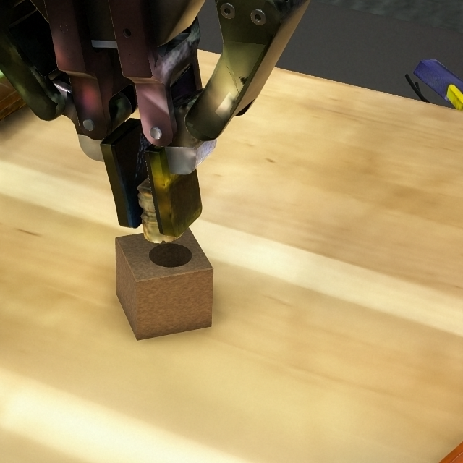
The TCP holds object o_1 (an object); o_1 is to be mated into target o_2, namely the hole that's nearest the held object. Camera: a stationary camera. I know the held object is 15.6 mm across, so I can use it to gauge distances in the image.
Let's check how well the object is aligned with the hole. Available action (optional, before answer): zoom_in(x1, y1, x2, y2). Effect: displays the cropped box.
zoom_in(130, 220, 230, 320)
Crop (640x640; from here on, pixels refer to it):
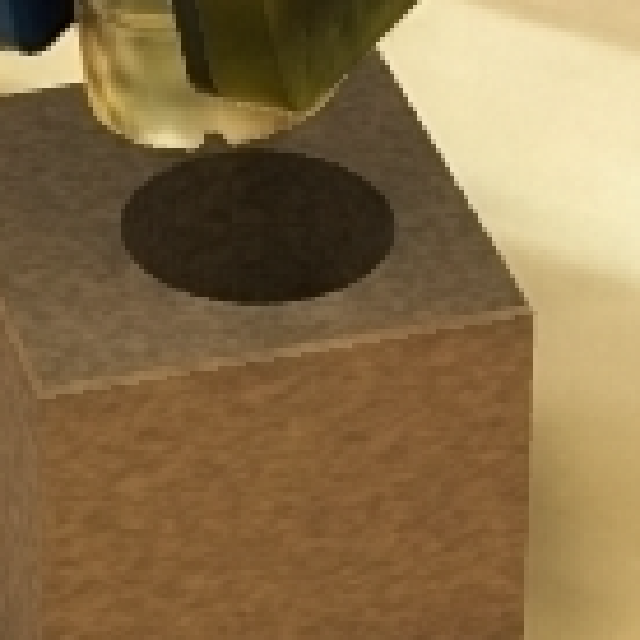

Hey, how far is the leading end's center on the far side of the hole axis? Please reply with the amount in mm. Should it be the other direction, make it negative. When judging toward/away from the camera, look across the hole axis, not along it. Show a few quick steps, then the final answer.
Leading end at (220, 94), hole at (258, 226)
Gap along the axis ≈ 12.4 mm
Pushed straight in, it lands at (219, 267)
Its miss has a component of 42.0 px closer to the camera
Scale that way ≈ 9.28 px/mm
Offset = 42.0 / 9.28 = 4.5 mm
So: -4.5

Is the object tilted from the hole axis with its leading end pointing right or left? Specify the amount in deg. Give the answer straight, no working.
right, 9°

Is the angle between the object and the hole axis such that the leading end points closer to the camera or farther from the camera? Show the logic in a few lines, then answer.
If it were straight, the object would be seen about 57° from end-on
It's seen about 60° from end-on
Its rear end leans 60 - 57 = 3° farther from the camera, so its leading end points closer to the camera
So: closer
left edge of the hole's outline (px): (119, 225)
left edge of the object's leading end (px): (92, 111)
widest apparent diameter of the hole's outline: 275 px
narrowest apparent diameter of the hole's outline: 154 px
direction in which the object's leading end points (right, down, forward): [0.12, 0.86, 0.50]
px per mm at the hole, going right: 16.4
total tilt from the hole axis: 9°
